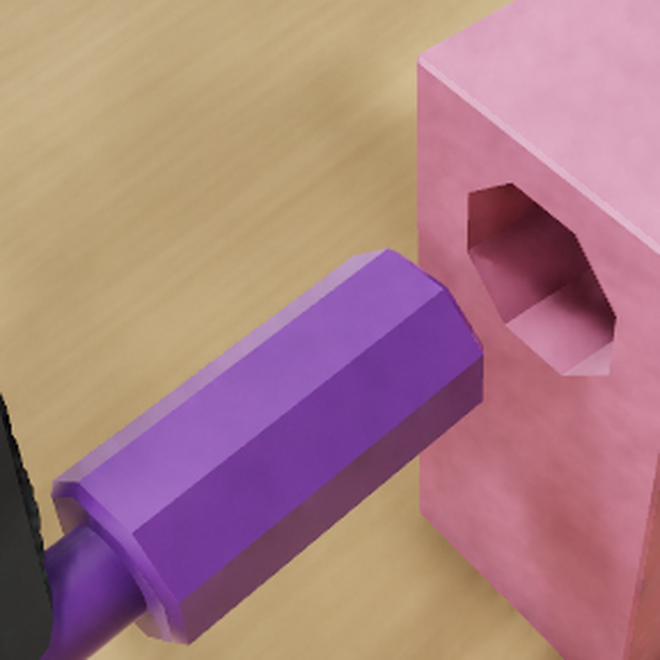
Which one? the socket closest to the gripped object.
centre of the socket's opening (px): [537, 282]
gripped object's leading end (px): [424, 322]
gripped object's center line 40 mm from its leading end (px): [111, 569]
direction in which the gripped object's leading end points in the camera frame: [0.73, -0.56, 0.40]
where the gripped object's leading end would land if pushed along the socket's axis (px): [517, 263]
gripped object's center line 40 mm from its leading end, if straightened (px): [85, 538]
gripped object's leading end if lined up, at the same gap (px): [444, 342]

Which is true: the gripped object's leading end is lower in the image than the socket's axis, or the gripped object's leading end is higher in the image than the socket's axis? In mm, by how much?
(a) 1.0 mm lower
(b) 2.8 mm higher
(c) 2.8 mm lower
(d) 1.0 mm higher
b

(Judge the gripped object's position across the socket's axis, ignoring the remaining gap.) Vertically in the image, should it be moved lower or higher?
Lower

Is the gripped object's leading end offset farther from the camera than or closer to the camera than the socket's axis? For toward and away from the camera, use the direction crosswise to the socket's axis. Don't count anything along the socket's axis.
farther

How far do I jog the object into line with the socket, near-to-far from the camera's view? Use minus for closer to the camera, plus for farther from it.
-1.5 mm

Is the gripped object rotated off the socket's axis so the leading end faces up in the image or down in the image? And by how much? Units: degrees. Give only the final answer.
up, 5°

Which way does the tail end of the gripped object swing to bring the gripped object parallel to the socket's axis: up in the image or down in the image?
up

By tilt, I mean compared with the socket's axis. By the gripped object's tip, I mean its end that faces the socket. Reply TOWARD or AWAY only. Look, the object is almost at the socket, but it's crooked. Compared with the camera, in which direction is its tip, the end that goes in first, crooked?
AWAY

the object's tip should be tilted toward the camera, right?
yes
